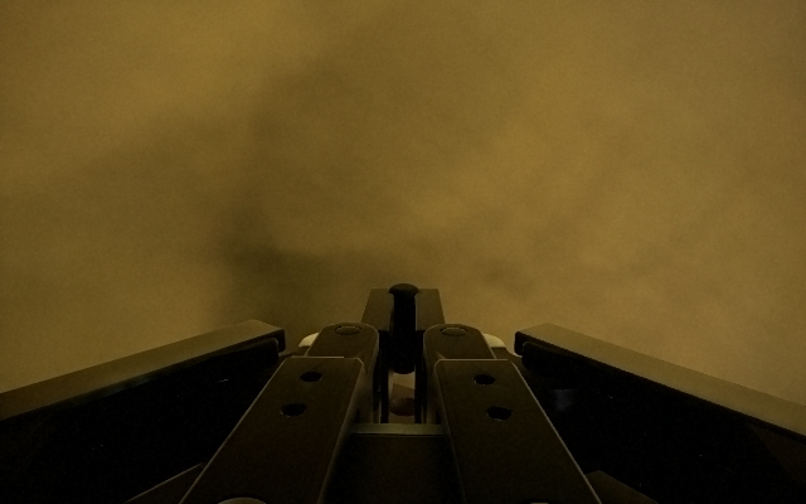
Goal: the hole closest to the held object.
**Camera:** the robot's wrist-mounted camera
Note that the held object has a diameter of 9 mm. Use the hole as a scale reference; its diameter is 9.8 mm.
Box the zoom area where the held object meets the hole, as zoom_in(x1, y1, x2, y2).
zoom_in(290, 240, 480, 430)
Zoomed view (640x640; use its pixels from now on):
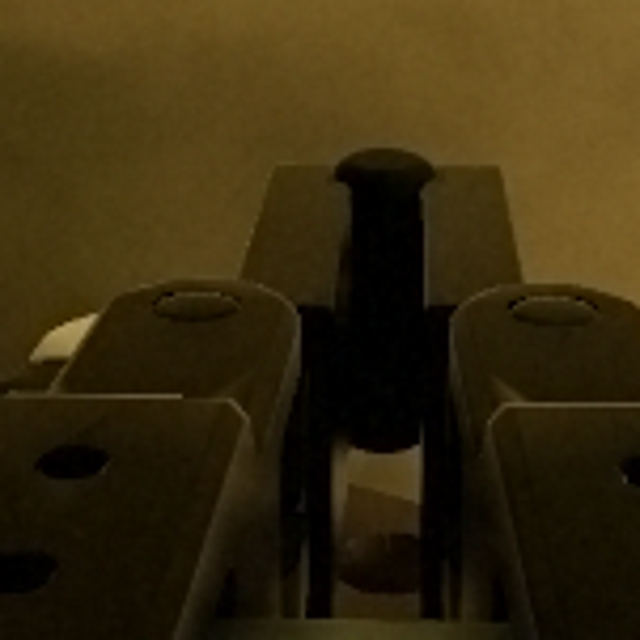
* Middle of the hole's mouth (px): [389, 562]

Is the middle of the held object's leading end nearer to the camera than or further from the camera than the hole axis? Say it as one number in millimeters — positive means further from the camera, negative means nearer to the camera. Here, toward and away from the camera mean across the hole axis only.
+3.4
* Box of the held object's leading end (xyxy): [330, 412, 434, 462]
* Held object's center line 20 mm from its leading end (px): [384, 213]

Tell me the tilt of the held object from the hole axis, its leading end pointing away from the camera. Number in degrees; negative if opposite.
+0.7
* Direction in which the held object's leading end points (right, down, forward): [-0.01, 0.97, 0.25]
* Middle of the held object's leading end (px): [382, 436]
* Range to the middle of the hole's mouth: 14.8 cm
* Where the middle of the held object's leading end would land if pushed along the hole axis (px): [382, 540]
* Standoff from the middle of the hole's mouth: 9.8 mm
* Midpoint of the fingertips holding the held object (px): [383, 288]
